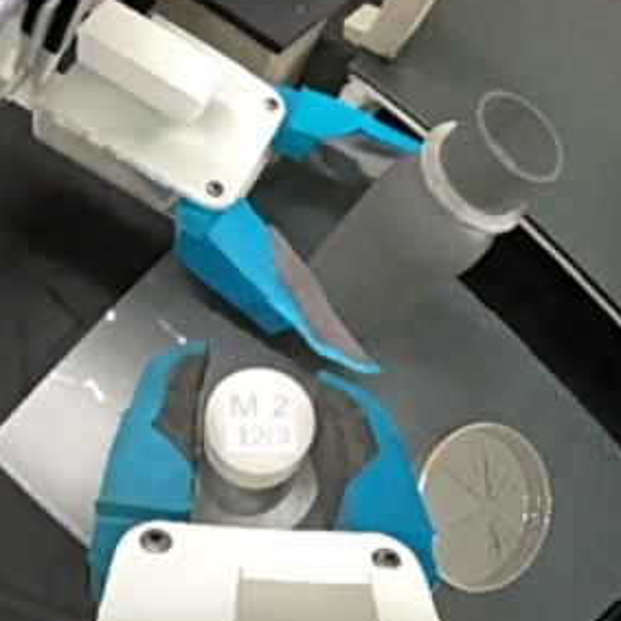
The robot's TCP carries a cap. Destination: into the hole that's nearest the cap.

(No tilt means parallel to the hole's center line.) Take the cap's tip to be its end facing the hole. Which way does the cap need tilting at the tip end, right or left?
Left
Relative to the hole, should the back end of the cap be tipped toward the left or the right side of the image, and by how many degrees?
Toward the right side, 9 degrees
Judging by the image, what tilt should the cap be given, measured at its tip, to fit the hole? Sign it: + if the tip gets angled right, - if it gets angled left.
-9°
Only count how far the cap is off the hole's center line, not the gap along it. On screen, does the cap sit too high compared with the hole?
Yes
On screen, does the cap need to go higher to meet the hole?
No
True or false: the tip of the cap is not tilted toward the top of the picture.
True
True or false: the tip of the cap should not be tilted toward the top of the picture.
False
